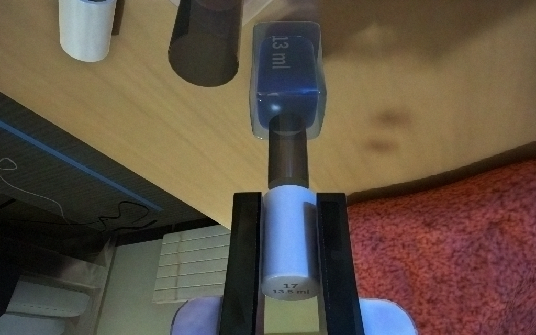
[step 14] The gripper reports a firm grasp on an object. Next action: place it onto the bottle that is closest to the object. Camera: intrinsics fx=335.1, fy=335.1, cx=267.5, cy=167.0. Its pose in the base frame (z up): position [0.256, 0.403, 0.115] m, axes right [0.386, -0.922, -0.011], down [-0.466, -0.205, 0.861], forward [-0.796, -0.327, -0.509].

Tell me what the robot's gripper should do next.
Swing the object's tail end 12.7° to the far side, pivoting on its leading end. Then guide it straight on.

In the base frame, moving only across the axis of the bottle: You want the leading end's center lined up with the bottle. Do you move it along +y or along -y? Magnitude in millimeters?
0.1 mm +y

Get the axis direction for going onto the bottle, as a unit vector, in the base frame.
[0.00, 0.00, -1.00]

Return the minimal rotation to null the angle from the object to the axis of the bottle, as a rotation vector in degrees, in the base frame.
[6, -11, 0]

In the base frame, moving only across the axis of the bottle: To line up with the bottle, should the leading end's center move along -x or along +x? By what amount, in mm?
0.4 mm -x

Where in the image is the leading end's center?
(289, 202)

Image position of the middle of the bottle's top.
(288, 187)

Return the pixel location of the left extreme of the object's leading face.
(261, 202)

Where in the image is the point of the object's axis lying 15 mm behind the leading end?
(290, 245)

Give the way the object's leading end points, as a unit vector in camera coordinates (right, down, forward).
[0.03, -0.73, 0.69]

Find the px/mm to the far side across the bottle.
1.4

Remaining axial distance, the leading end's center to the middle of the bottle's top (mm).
5.6 mm

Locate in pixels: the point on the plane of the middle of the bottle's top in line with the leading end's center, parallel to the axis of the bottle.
(289, 186)

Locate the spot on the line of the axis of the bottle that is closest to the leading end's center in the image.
(288, 202)

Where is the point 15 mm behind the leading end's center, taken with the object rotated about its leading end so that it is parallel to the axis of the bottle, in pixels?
(290, 250)
